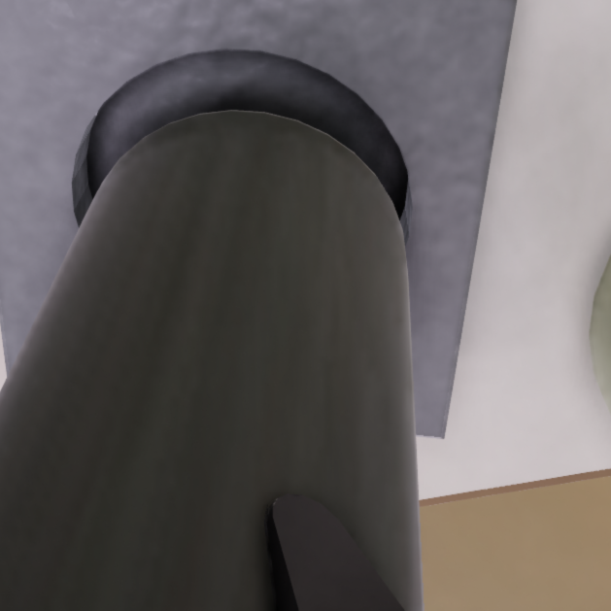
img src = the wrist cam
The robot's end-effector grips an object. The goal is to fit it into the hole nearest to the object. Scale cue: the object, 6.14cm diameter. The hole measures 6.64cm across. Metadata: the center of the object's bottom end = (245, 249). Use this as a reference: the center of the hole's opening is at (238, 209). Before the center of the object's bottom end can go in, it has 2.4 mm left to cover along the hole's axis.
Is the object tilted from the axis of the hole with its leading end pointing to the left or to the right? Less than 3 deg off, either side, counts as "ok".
ok
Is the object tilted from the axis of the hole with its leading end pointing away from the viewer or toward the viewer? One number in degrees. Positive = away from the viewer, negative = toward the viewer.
1
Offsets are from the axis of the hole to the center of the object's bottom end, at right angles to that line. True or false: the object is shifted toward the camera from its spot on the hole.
False
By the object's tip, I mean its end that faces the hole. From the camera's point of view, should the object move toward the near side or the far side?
Toward the near side.
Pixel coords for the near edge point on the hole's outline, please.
(266, 51)
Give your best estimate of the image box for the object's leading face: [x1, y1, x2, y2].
[94, 107, 403, 372]
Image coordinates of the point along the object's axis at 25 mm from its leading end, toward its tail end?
(228, 331)
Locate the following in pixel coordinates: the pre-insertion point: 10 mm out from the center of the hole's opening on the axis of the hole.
(232, 237)
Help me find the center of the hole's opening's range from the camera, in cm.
16.5 cm
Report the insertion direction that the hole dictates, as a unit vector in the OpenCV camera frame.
[0.12, -0.42, 0.90]
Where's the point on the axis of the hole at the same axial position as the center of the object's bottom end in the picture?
(237, 215)
